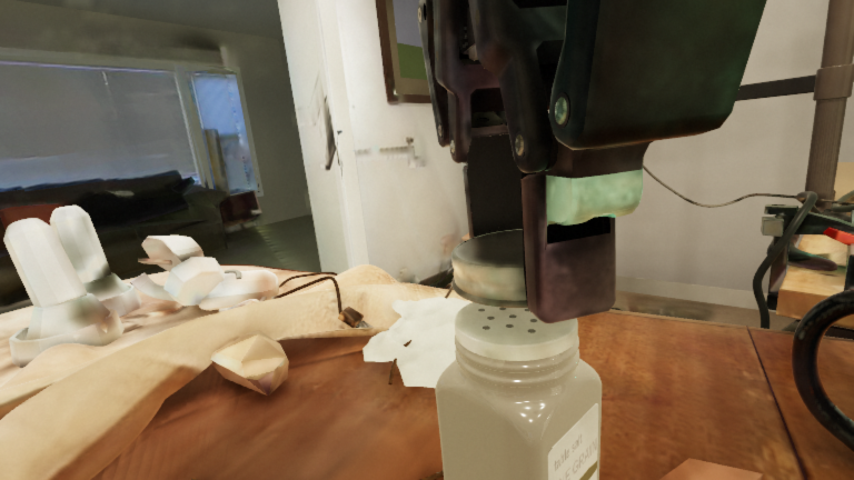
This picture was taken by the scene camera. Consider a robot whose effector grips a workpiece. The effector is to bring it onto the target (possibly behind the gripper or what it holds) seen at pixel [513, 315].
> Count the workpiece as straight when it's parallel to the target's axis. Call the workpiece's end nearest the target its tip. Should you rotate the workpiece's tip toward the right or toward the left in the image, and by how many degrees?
Toward the left, 2.0°
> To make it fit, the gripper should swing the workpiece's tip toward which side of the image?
Left
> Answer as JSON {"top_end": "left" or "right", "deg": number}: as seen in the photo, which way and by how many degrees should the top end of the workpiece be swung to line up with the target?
{"top_end": "right", "deg": 2.0}
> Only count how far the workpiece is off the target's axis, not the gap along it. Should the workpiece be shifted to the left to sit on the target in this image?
Yes
